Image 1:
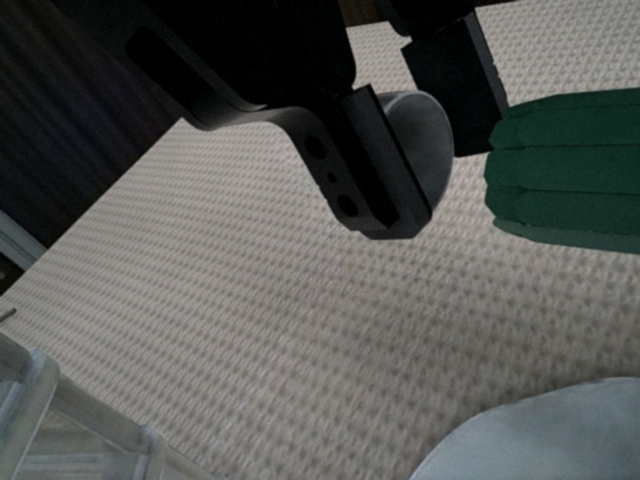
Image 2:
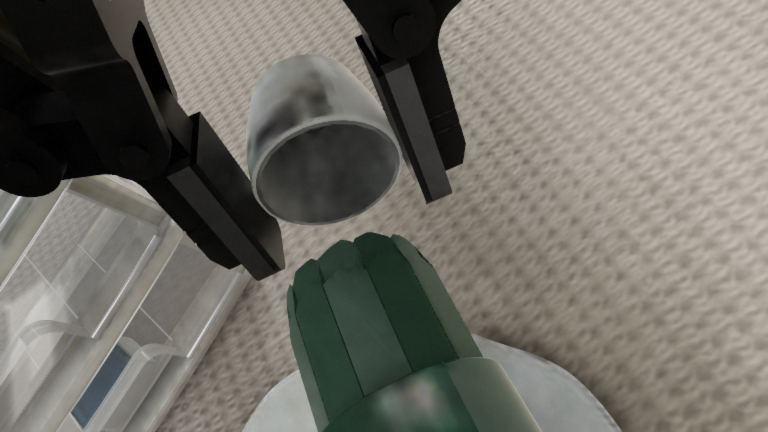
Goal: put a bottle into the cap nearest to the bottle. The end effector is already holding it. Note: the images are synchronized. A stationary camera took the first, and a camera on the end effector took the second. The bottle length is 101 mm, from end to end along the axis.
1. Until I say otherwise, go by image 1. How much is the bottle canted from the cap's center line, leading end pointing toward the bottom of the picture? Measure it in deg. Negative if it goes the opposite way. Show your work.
Leading end at (510, 170)
20 mm back along its center line: (604, 171)
If it were straight, that would be at (601, 175)
The difference has a component of 3.7 px toward the top of the picture
At about 4.87 px/mm, that's 3.7 / 4.87 = 0.8 mm
Its back end leans asin(0.8 / 20) = 2° that way, so its leading end points toward the bottom of the picture
Final answer: 2
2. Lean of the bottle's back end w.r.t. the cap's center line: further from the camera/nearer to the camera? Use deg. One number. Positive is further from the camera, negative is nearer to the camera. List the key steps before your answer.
If it were straight, the bottle would be seen about 63° from end-on
It's seen about 67° from end-on
Its back end leans 67 - 63 = 4° further from the camera, so its leading end points nearer to the camera
Final answer: 4
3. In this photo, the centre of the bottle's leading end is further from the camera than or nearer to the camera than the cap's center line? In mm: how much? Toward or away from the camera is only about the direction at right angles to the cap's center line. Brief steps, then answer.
Image 1: leading end at (510, 170), cap at (415, 160)
Image 2: leading end at (353, 277), cap at (330, 177)
Let g be the gap along the axis, d the offset away from image 1's camera, and s the offset downward in image 1
s ≈ 1.1 mm
In image 1 it looks 22.5 mm out along the axis: 0.79 g + 0.61 d = 22.5
In image 2 it looks -1.9 mm across the axis (right is positive): 0.93 d - 0.37 s = -1.9
Solving: g = 29.7 mm, d = -1.6 mm
Final answer: nearer, 1.6 mm
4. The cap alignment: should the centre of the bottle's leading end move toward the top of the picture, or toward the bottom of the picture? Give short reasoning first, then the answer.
Leading end at (510, 170), cap at (415, 160)
Gap along the axis ≈ 29.7 mm
Pushed straight in, it lands at (411, 164)
Its miss has a component of 4.0 px toward the bottom of the picture
Scale that way ≈ 3.57 px/mm
Offset = 4.0 / 3.57 = 1.1 mm
Final answer: up
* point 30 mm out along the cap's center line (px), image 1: (515, 165)
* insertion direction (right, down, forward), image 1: [-0.66, -0.16, 0.73]
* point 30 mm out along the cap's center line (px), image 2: (361, 274)
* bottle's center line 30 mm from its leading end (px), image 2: (407, 405)
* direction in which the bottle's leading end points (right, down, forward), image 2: [-0.37, -0.71, 0.60]
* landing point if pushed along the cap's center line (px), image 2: (323, 181)
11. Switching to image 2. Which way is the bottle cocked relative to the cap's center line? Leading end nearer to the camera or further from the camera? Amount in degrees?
0 degrees
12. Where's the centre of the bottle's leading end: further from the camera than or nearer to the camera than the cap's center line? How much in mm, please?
further, 0.4 mm
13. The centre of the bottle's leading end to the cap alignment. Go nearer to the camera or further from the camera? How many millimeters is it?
nearer, 0.4 mm
